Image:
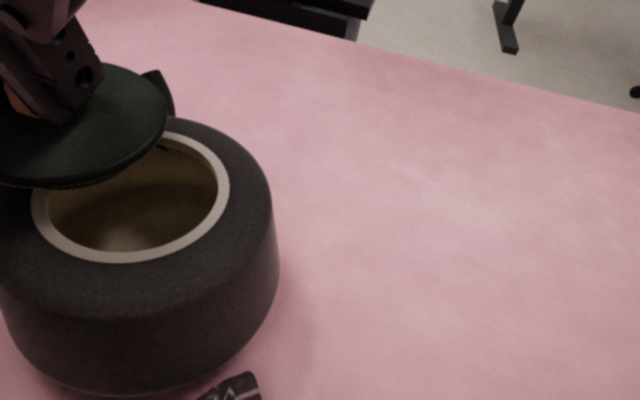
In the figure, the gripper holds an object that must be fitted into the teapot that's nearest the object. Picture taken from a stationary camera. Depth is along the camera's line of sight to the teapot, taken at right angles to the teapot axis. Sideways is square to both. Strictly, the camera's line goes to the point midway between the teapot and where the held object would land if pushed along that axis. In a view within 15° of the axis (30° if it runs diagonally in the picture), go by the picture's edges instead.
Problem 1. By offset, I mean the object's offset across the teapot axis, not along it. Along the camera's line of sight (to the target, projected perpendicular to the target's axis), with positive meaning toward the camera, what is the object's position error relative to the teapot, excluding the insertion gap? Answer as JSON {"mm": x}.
{"mm": -23.0}
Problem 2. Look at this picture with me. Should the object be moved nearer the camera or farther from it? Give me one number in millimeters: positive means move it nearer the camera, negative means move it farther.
+23.0 mm
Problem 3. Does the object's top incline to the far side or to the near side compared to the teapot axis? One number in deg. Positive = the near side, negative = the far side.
0.8
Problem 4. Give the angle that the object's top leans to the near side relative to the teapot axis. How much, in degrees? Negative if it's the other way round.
0.8
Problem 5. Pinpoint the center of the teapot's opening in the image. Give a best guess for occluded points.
x=136, y=186
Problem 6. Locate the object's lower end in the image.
x=74, y=144
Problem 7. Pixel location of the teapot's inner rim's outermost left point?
x=44, y=207
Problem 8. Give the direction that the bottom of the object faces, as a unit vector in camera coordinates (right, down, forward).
[-0.17, 0.66, 0.73]
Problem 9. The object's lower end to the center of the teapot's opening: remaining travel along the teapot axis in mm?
2.4 mm
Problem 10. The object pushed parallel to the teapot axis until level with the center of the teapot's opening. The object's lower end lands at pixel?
x=76, y=149
